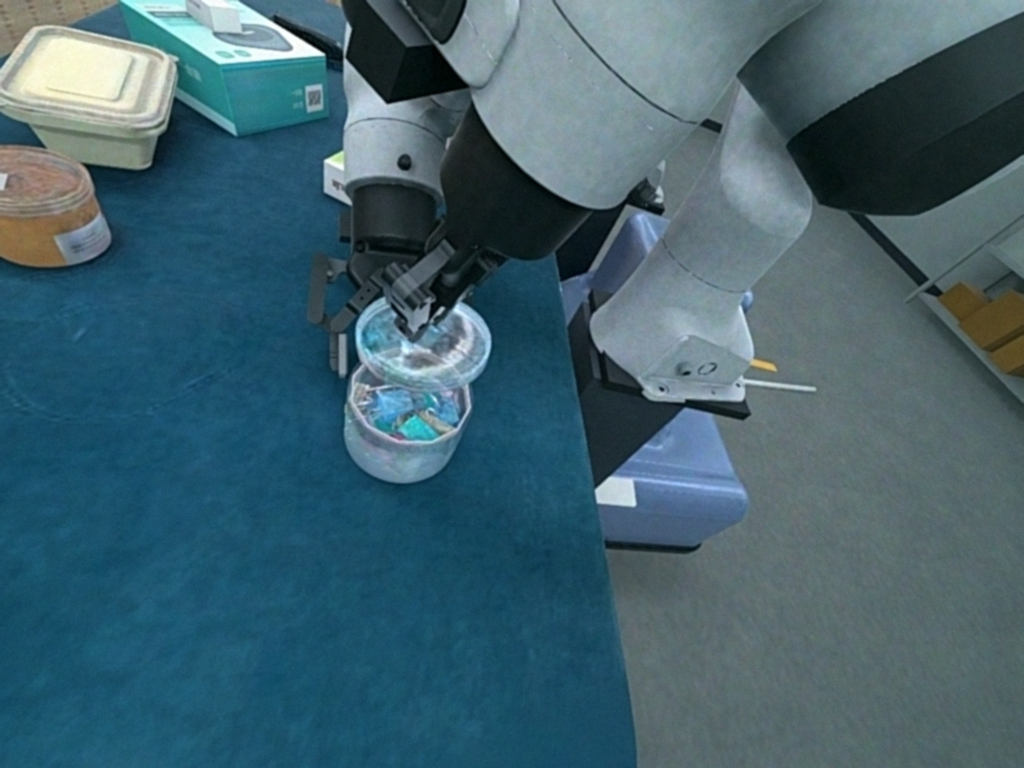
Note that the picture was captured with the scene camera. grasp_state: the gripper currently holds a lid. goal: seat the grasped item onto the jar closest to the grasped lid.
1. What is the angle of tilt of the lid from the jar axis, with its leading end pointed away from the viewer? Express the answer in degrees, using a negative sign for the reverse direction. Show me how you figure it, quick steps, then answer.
If it were straight, the lid would be seen about 44° from end-on
It's seen about 46° from end-on
Its back end leans 46 - 44 = 2° away from the viewer, so its leading end points toward the viewer
Answer: -2
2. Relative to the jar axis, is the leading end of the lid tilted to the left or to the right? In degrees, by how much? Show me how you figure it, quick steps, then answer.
Leading end at (424, 344)
10 mm back along its center line: (425, 334)
If it were straight, that would be at (427, 335)
The difference has a component of 1.5 px to the left
At about 1.33 px/mm, that's 1.5 / 1.33 = 1.1 mm
Its back end leans asin(1.1 / 10) = 6° that way, so its leading end points to the right
Answer: 6° right
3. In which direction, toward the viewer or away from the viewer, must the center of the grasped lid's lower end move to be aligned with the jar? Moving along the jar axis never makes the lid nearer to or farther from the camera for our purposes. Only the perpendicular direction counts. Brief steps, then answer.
Leading end at (424, 344), jar at (413, 392)
Gap along the axis ≈ 25.9 mm
Pushed straight on, it lands at (419, 365)
Its miss has a component of 27.8 px away from the viewer
Scale that way ≈ 0.96 px/mm
Offset = 27.8 / 0.96 = 29.0 mm
Answer: Toward
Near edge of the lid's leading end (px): (411, 392)
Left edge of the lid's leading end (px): (358, 331)
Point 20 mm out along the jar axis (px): (417, 376)
